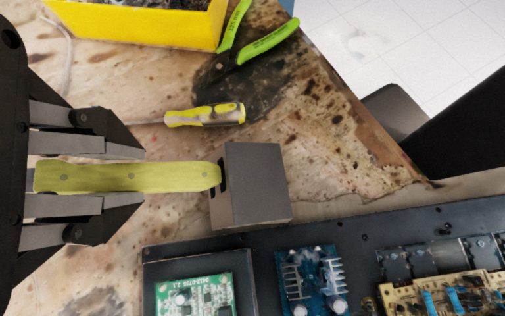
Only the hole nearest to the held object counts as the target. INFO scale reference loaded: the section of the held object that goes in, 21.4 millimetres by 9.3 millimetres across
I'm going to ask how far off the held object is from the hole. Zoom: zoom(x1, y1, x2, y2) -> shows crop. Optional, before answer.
zoom(100, 110, 250, 260)
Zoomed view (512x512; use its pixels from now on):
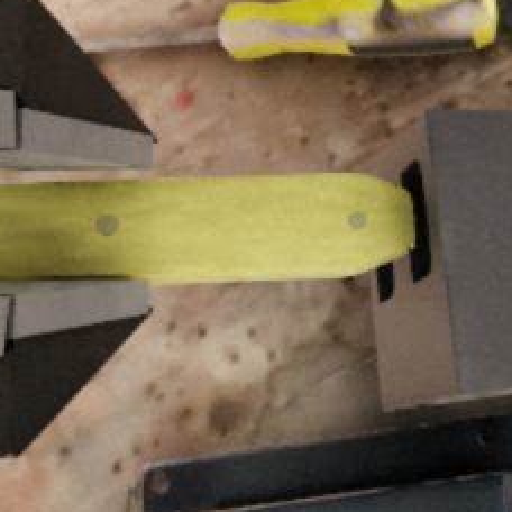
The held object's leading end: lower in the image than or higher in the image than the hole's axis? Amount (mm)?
0 mm
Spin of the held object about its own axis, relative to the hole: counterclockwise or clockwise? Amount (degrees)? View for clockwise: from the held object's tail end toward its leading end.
0.9° clockwise
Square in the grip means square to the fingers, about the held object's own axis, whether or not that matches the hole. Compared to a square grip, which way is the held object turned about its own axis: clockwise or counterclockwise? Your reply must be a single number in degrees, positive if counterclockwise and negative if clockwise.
12.9
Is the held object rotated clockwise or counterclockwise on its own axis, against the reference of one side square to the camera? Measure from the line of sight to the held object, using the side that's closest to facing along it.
Counterclockwise
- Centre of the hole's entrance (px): [416, 220]
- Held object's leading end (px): [410, 221]
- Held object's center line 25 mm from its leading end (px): [295, 224]
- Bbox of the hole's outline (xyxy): [400, 160, 431, 284]
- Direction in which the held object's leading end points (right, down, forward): [0.91, 0.00, 0.42]
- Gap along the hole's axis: 1 mm
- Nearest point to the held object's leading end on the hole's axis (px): [411, 220]
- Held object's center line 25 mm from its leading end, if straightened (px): [296, 225]
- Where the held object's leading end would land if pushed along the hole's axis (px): [415, 221]
